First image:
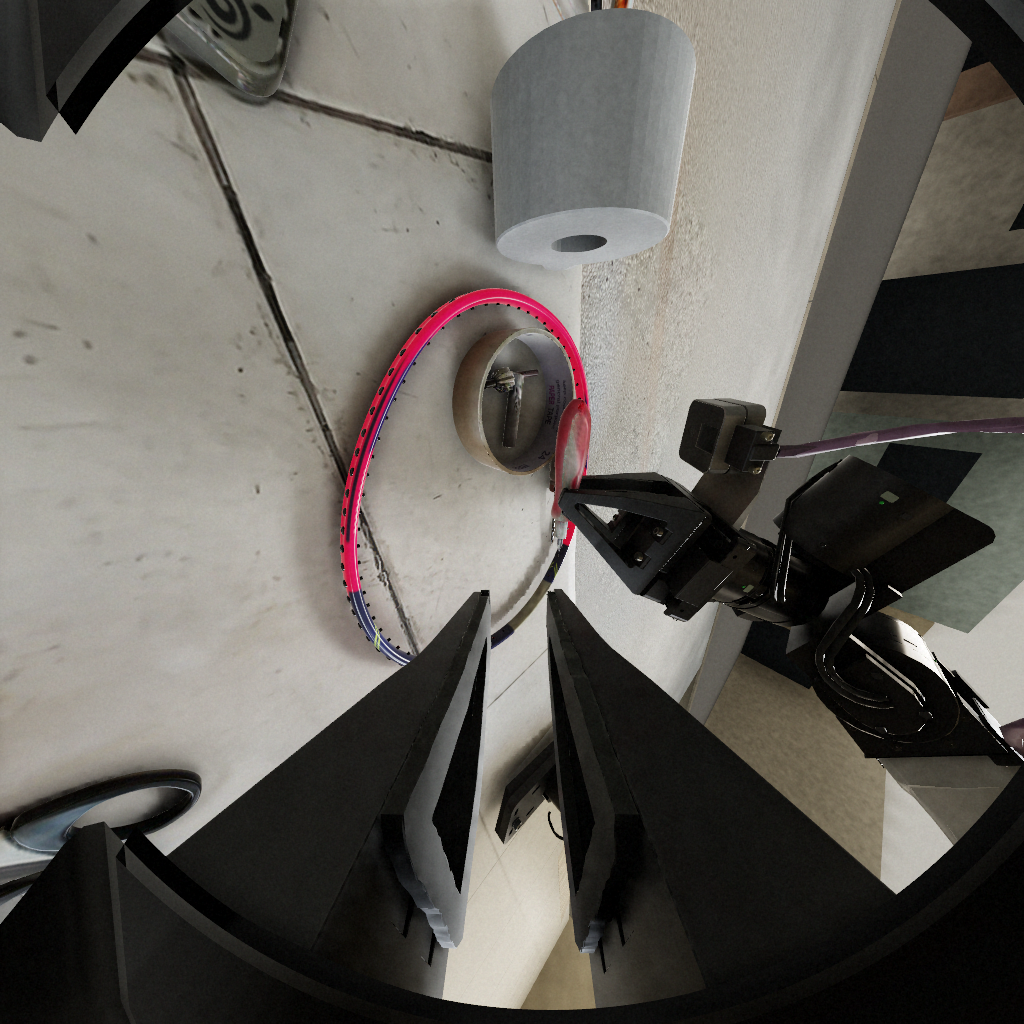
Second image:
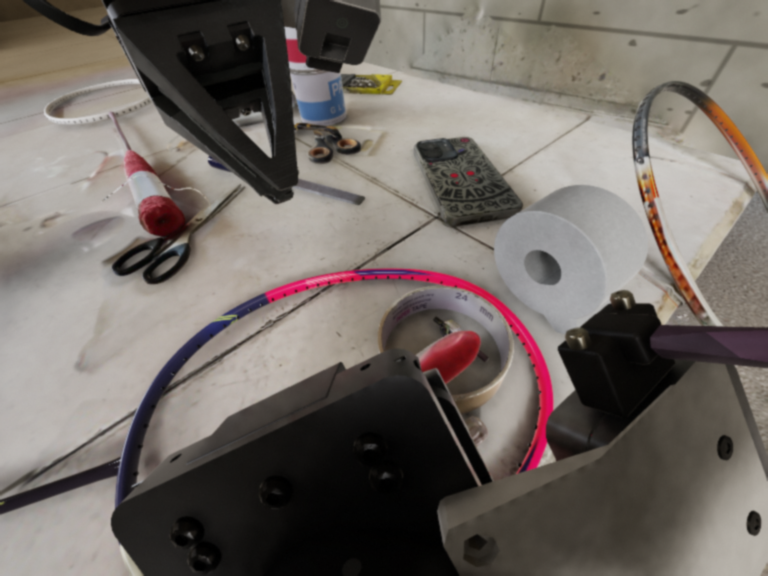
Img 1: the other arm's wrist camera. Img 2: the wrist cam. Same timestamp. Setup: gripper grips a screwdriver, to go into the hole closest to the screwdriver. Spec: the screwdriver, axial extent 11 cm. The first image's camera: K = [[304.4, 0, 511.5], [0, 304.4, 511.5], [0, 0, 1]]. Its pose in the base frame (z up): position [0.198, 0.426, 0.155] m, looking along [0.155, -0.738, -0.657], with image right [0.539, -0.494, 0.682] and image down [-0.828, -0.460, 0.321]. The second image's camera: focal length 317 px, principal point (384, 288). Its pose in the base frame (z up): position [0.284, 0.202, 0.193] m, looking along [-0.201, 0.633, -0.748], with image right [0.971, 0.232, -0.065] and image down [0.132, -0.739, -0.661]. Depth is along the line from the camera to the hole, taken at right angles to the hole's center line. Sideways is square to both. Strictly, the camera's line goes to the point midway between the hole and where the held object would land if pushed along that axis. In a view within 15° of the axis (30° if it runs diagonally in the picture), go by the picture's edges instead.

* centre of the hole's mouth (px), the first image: (578, 244)
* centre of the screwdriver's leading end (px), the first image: (578, 399)
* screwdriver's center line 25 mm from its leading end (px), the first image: (572, 441)
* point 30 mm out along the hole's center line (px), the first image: (573, 320)
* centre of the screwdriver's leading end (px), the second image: (477, 336)
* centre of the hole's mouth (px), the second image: (541, 268)
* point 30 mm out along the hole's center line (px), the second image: (510, 290)
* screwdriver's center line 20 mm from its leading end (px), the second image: (449, 355)
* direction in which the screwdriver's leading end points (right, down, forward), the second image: [0.83, -0.48, 0.29]
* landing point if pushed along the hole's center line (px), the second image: (554, 277)
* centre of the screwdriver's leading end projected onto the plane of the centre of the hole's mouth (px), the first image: (588, 248)

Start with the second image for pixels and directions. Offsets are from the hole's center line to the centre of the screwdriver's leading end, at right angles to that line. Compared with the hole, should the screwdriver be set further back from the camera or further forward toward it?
Further back

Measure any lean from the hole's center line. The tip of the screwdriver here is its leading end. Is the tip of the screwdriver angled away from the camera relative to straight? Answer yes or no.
no

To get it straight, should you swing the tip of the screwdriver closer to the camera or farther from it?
farther

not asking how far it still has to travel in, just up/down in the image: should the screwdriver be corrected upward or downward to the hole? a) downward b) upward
b

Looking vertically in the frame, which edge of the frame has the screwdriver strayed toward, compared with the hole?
The bottom edge
